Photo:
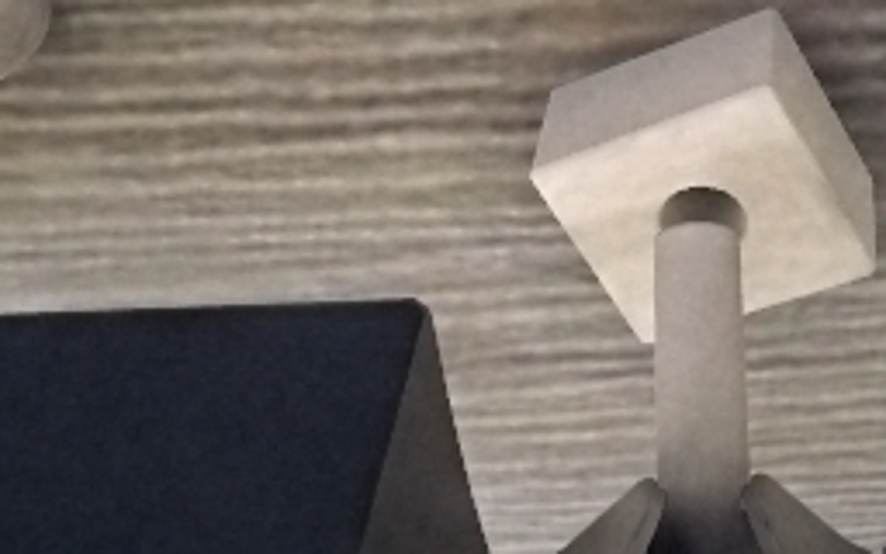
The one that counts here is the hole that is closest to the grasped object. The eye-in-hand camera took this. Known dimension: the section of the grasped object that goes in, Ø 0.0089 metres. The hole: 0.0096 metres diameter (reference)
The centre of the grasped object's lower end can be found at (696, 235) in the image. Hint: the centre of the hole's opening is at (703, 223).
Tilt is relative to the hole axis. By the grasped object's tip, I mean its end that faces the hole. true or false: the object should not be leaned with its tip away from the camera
false
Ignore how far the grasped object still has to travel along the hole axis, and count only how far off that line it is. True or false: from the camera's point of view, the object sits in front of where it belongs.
True
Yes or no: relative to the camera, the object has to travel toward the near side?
No
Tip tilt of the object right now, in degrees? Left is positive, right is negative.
+7.0°
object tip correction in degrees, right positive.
7.0
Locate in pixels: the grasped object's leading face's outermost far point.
(692, 250)
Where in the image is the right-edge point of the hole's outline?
(747, 228)
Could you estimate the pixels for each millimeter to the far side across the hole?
6.8
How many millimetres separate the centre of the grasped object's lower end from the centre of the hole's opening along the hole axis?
11.7 mm
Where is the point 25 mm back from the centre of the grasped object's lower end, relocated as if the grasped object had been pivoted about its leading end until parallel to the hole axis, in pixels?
(675, 440)
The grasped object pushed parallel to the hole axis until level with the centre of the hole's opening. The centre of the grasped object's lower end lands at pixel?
(704, 158)
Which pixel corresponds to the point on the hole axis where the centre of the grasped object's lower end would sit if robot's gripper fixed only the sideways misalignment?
(695, 303)
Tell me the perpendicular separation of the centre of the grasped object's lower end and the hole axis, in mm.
9.3 mm
